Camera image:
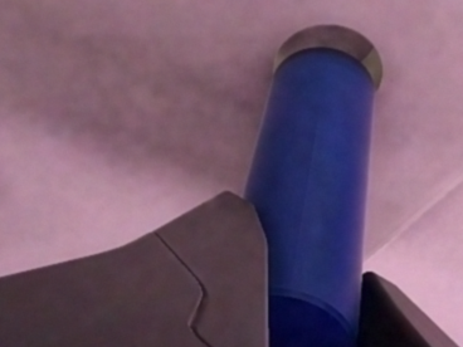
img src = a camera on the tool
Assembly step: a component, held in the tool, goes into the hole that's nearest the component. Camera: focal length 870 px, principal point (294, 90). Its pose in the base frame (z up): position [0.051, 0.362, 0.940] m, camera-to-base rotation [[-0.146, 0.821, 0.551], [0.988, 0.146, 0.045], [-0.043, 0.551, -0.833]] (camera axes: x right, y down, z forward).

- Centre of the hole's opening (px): (327, 72)
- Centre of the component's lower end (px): (323, 90)
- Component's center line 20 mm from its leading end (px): (310, 171)
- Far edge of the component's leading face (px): (322, 132)
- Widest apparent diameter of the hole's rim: 108 px
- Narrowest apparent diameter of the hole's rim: 90 px
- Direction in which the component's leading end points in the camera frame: [0.12, -0.55, 0.82]
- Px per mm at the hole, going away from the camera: 5.4
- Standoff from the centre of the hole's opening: 2 mm
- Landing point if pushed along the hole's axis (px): (323, 82)
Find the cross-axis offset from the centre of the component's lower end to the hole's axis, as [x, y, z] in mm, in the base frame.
[-1.8, 0.3, 0.0]
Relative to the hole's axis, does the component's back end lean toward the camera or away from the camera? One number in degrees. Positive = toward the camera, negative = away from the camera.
0
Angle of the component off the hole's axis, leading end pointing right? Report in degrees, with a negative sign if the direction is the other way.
+4
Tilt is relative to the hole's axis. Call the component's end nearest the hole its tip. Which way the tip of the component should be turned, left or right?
It should be turned to the left.
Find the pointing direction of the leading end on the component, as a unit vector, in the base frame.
[-0.02, 0.07, -1.00]
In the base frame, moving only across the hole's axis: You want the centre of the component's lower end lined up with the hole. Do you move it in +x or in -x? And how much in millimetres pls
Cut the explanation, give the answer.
2 mm -x
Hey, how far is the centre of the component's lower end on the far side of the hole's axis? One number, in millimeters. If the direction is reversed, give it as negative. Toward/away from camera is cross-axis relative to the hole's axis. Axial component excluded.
+2
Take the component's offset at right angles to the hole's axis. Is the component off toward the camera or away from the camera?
away from the camera
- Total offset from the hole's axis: 2 mm
